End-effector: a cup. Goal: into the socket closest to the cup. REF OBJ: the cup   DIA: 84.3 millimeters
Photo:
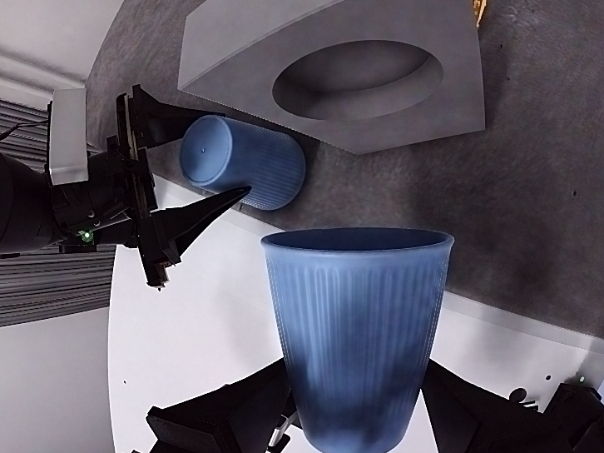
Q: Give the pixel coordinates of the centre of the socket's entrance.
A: [359, 89]
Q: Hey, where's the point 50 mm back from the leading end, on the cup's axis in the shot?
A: [357, 338]
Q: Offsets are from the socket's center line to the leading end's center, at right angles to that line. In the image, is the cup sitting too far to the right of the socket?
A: No
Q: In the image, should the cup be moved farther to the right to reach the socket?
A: Yes
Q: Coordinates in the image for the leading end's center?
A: [357, 235]
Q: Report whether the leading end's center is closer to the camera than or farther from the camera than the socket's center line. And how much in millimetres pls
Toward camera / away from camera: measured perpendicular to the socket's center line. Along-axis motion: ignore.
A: closer, 6.4 mm
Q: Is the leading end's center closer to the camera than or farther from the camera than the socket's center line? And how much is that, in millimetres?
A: closer, 6.4 mm
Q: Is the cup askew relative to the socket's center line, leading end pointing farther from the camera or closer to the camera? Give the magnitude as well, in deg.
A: closer, 4.9°
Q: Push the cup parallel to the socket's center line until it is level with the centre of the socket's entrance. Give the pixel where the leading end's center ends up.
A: [339, 86]
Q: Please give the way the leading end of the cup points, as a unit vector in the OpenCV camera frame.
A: [-0.02, -1.00, 0.00]
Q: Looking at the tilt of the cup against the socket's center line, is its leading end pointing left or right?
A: right
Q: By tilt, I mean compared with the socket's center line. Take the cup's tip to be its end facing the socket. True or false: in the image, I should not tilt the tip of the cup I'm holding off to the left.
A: False
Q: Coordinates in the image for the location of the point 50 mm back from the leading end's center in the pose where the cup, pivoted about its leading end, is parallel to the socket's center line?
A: [367, 342]
